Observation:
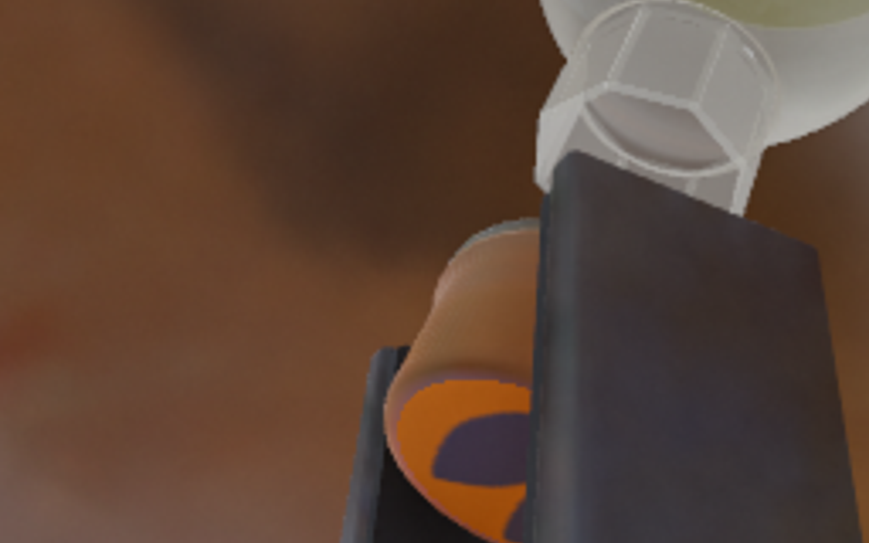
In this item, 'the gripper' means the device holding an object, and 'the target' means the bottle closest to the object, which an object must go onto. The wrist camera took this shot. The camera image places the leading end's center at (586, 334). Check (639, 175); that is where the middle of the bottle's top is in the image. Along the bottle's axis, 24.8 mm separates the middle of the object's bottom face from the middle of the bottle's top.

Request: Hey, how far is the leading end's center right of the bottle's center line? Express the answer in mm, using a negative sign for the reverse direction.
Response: 1.0

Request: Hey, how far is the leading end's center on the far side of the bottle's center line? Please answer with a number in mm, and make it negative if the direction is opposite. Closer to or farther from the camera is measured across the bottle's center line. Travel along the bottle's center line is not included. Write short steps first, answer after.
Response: Leading end at (586, 334), bottle at (639, 175)
Gap along the axis ≈ 24.8 mm
Pushed straight on, it lands at (642, 189)
Its miss has a component of 11.8 px farther from the camera
Scale that way ≈ 5.92 px/mm
Offset = 11.8 / 5.92 = 2.0 mm
Answer: 2.0

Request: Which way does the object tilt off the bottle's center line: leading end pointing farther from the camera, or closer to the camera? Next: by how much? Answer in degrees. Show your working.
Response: If it were straight, the object would be seen about 50° from end-on
It's seen about 50° from end-on
Its rear end leans 50 - 50 = 0°
Answer: 0 degrees

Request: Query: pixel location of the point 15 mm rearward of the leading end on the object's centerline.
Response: (539, 437)

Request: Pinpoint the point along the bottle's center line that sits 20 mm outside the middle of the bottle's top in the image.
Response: (594, 289)

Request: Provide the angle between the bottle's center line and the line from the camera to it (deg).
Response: 43 degrees

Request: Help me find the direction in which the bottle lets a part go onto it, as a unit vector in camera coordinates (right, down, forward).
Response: [0.29, -0.66, 0.70]

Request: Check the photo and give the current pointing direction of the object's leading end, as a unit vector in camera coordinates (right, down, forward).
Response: [0.33, -0.64, 0.70]

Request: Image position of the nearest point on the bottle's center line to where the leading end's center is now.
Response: (582, 320)

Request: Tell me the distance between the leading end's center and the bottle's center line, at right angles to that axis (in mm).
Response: 2.2 mm
